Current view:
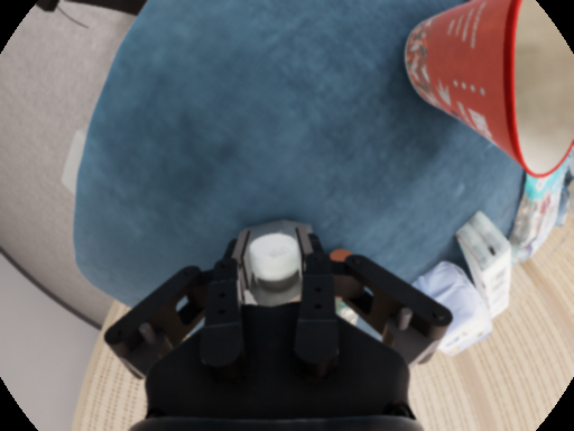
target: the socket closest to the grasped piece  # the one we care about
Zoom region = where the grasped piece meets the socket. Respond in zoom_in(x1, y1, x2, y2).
zoom_in(210, 220, 330, 340)
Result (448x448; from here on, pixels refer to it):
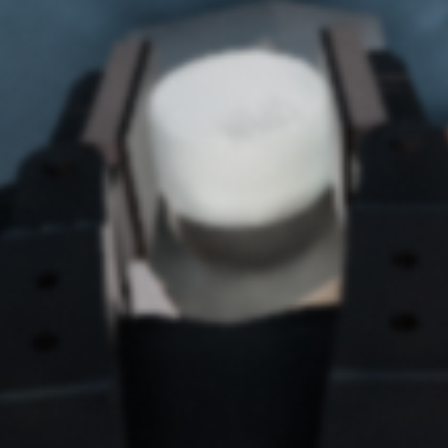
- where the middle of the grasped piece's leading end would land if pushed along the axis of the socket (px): [251, 191]
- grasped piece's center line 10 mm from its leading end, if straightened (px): [237, 142]

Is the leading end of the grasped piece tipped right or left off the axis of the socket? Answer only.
left

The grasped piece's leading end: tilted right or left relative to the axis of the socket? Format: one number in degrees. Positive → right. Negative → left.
-8
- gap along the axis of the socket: 7.4 mm

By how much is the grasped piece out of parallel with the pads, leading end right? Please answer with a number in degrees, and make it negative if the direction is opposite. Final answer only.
1
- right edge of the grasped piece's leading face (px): [330, 156]
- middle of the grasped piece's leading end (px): [246, 171]

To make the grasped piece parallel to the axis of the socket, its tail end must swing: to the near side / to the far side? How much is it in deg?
23 degrees to the near side

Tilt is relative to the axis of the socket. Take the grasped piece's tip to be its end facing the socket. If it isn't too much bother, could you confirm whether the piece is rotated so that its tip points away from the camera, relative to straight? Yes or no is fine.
No
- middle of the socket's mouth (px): [250, 192]
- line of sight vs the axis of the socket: 29 degrees
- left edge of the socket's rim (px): [167, 216]
